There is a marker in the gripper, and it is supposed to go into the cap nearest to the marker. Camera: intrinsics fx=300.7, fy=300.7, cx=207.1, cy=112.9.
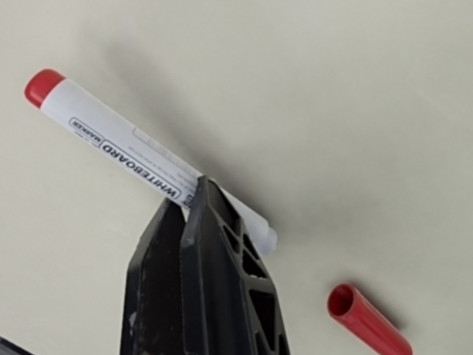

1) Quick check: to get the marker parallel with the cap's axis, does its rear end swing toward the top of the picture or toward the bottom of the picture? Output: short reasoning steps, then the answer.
Leading end at [274, 248]
50 mm back along its center line: [181, 182]
If it were straight, that would be at [186, 170]
The difference has a component of 11.9 px toward the bottom of the picture
At about 2.54 px/mm, that's 11.9 / 2.54 = 4.7 mm
Its rear end leans asin(4.7 / 50) = 5° that way, so its leading end points toward the top of the picture
So: up
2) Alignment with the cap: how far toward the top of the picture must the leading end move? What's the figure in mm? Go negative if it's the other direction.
1.7
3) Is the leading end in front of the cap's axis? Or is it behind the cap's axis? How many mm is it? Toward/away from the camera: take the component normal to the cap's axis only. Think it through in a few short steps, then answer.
Leading end at [274, 248], cap at [340, 300]
Gap along the axis ≈ 34.8 mm
Pushed straight in, it lands at [334, 300]
Its miss has a component of 5.2 px away from the viewer
Scale that way ≈ 1.81 px/mm
Offset = 5.2 / 1.81 = 2.9 mm
So: behind, 2.9 mm
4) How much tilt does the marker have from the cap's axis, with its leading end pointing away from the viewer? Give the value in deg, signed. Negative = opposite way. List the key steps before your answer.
If it were straight, the marker would be seen about 63° from end-on
It's seen about 55° from end-on
Its rear end leans 63 - 55 = 8° toward the viewer, so its leading end points away from the viewer
So: 8
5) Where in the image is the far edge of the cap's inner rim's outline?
[332, 293]
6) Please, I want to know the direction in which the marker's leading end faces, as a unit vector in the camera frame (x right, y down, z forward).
[0.77, 0.60, 0.20]
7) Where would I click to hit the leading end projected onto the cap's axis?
[280, 247]
